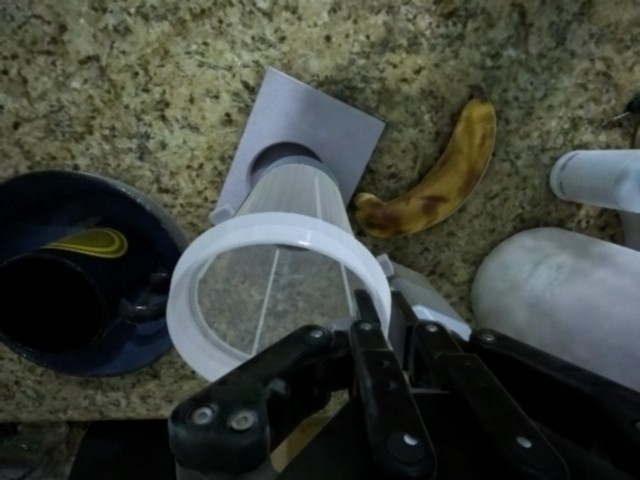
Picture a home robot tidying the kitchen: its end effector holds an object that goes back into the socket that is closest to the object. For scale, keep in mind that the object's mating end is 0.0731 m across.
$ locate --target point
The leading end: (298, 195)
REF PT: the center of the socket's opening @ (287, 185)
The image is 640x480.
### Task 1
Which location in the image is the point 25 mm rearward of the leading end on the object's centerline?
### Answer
(297, 207)

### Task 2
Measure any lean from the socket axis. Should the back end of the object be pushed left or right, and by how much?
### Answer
Right, 2°

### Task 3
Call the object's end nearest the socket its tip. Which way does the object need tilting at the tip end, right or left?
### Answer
Left

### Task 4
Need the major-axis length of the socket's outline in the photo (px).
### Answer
86

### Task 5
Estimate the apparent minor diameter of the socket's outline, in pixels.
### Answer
83

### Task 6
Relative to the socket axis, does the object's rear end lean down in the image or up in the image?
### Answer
down

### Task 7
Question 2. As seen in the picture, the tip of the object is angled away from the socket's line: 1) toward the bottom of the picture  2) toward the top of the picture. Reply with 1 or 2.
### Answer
2

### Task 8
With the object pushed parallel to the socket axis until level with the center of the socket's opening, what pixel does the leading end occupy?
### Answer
(299, 193)

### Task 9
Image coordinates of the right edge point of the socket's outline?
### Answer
(329, 184)

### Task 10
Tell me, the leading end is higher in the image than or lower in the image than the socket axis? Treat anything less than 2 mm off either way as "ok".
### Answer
lower

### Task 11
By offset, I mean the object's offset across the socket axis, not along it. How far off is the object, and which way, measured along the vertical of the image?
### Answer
7.6 mm toward the bottom

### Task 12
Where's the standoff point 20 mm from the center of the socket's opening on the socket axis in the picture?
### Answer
(286, 187)

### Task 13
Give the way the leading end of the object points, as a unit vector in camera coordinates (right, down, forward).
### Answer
[0.00, -0.50, 0.87]

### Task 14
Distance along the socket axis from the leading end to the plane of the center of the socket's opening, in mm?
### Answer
Can't tell exactly when looking along the axis: about 9 to 41 mm. A side view would help.

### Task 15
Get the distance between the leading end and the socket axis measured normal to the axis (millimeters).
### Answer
12.8
